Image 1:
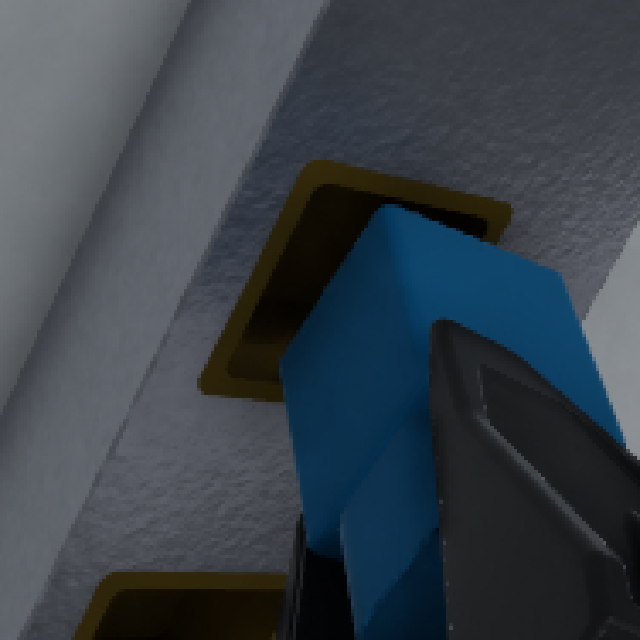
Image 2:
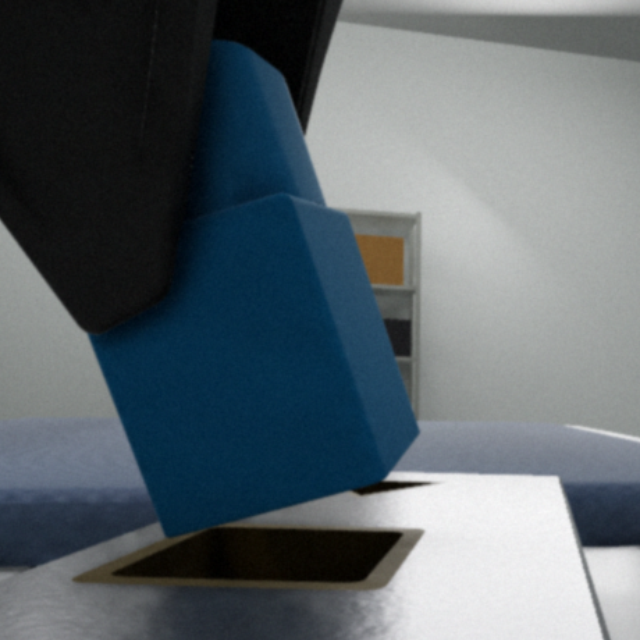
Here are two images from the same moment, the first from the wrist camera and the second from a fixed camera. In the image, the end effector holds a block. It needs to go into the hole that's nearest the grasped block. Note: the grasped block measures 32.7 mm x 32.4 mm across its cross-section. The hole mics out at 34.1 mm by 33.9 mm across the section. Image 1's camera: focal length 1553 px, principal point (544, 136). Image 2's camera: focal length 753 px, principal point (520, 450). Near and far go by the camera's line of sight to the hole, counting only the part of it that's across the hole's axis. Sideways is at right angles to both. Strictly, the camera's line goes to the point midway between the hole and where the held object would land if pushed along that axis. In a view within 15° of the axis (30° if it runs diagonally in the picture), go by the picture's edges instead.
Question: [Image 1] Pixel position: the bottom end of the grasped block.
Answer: (421, 320)

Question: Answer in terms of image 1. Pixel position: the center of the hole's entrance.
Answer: (361, 295)

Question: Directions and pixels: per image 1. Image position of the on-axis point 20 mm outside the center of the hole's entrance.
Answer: (422, 370)

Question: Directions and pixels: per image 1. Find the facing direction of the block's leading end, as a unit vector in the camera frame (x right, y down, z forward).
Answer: [-0.23, -0.50, 0.83]

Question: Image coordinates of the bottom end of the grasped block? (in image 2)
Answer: (307, 480)

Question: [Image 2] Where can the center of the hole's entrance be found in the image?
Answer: (276, 550)

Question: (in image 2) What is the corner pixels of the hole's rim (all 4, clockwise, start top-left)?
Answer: (103, 576), (213, 526), (405, 531), (361, 583)

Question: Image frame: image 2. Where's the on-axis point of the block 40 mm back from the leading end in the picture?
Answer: (216, 222)

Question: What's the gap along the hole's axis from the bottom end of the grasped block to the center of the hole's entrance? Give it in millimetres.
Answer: 10.6 mm

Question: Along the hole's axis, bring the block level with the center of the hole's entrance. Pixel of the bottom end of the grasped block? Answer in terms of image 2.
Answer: (307, 547)

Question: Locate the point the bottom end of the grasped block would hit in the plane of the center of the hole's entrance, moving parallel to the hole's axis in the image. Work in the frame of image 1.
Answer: (389, 282)

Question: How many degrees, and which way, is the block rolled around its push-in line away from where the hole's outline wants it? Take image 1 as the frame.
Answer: 2° clockwise.

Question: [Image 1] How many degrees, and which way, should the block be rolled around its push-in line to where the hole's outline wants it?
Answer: 2° counterclockwise.

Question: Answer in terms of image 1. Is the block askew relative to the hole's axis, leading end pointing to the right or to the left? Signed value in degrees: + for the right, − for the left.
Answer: +15

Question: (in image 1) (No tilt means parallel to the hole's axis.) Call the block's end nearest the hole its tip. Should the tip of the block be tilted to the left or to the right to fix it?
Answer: The tip should be tilted to the left.

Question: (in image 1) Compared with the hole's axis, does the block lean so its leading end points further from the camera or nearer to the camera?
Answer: further

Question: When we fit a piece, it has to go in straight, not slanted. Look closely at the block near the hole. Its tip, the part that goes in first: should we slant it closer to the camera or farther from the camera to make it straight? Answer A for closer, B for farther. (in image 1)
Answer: A
